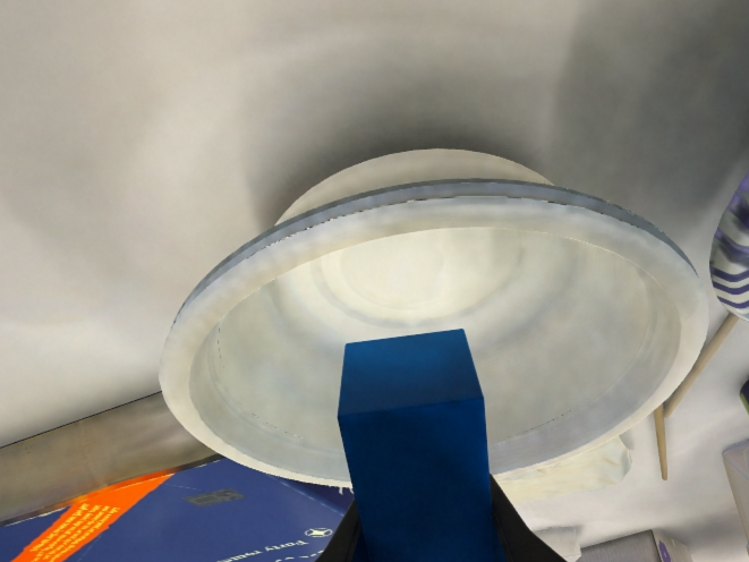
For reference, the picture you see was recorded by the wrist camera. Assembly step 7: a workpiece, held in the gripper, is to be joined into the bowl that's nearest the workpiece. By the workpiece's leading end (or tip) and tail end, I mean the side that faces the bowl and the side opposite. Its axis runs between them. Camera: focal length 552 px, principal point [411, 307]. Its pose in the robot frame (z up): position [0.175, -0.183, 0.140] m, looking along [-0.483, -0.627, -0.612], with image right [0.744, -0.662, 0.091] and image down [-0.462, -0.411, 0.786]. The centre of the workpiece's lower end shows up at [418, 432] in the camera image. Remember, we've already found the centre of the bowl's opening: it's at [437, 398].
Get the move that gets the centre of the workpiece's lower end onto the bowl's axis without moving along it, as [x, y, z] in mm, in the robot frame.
[-1.8, -13.3, 0.0]
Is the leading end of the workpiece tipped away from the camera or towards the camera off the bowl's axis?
away
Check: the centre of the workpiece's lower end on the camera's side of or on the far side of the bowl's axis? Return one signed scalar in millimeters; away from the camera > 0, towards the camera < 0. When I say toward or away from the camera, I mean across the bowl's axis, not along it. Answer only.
-11.7
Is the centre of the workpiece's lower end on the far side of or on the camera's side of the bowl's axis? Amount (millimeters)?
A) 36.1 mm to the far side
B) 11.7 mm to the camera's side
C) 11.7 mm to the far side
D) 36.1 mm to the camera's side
B
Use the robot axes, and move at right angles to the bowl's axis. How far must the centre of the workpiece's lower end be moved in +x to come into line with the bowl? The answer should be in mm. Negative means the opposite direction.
-1.8
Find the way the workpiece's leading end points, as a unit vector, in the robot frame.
[-0.27, -0.35, -0.90]
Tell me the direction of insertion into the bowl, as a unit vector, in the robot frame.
[0.00, 0.00, -1.00]
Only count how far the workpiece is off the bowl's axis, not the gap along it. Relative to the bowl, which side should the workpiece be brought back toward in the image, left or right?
Right
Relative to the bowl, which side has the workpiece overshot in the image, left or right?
Left
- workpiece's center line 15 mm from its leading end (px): [421, 473]
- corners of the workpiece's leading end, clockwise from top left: [344, 342], [464, 327], [479, 508], [379, 520]
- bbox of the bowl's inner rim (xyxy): [192, 228, 680, 484]
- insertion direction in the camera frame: [-0.09, -0.79, 0.61]
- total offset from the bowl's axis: 13.4 mm
